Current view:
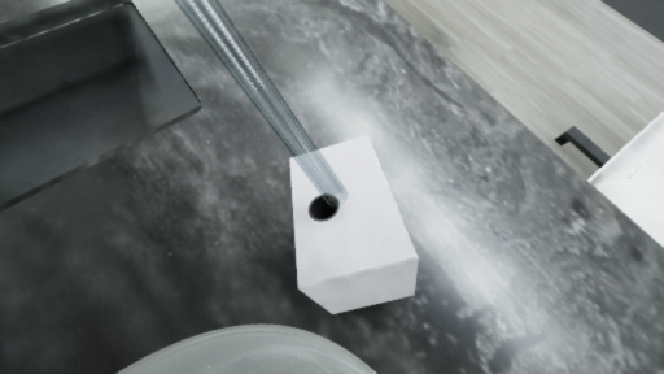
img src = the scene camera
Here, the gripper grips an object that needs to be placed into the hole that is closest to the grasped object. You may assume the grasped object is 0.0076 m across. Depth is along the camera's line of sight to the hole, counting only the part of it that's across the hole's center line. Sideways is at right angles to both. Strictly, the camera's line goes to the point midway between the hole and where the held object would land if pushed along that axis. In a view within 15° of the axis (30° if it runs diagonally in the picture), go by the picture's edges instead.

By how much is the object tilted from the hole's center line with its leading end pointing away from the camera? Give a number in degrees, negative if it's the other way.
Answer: -21
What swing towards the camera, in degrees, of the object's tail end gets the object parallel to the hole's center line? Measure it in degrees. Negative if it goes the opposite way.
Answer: 21
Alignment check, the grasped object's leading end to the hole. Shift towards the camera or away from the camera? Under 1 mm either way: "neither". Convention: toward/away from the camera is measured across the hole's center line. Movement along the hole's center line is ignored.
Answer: Away
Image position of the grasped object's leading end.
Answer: (338, 199)
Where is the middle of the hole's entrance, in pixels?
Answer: (323, 207)
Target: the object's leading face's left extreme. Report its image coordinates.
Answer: (329, 205)
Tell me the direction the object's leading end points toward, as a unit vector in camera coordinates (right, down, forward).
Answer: [0.50, 0.71, 0.49]
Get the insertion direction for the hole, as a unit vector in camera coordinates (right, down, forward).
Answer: [0.24, 0.59, 0.77]
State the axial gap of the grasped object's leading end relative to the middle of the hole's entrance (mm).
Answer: 3.8
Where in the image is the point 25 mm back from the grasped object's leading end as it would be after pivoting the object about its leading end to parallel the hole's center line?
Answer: (317, 144)
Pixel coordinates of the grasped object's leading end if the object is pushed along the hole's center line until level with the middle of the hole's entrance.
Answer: (341, 205)
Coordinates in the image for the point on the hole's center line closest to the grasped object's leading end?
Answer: (320, 201)
